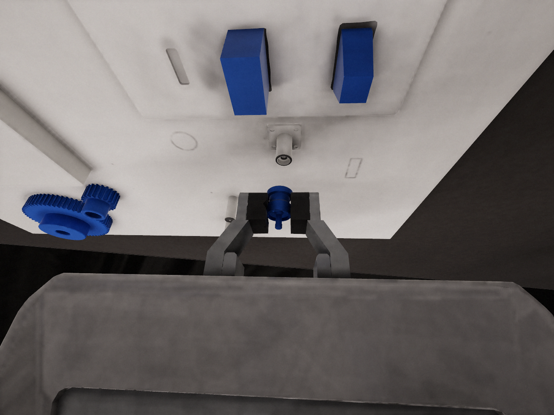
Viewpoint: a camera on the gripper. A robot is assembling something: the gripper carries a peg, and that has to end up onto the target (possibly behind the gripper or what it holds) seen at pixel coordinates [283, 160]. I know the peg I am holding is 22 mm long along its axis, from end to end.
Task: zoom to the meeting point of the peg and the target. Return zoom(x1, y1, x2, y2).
zoom(200, 130, 320, 250)
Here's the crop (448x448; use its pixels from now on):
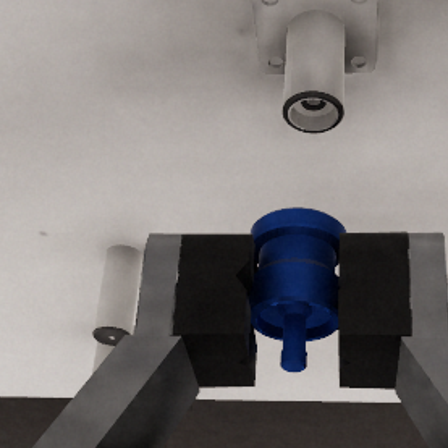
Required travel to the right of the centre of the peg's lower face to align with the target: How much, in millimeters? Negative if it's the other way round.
1.4
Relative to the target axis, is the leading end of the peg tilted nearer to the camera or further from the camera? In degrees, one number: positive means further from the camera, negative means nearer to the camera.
0
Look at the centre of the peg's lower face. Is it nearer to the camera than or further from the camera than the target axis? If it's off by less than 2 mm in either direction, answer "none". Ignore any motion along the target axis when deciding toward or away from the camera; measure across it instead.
further
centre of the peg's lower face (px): (298, 233)
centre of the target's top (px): (313, 115)
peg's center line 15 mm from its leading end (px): (295, 321)
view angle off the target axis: 50°
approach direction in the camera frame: [0.04, -0.87, 0.49]
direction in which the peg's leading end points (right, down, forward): [0.03, -0.87, 0.50]
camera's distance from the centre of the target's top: 12.9 cm
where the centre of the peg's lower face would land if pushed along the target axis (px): (300, 197)
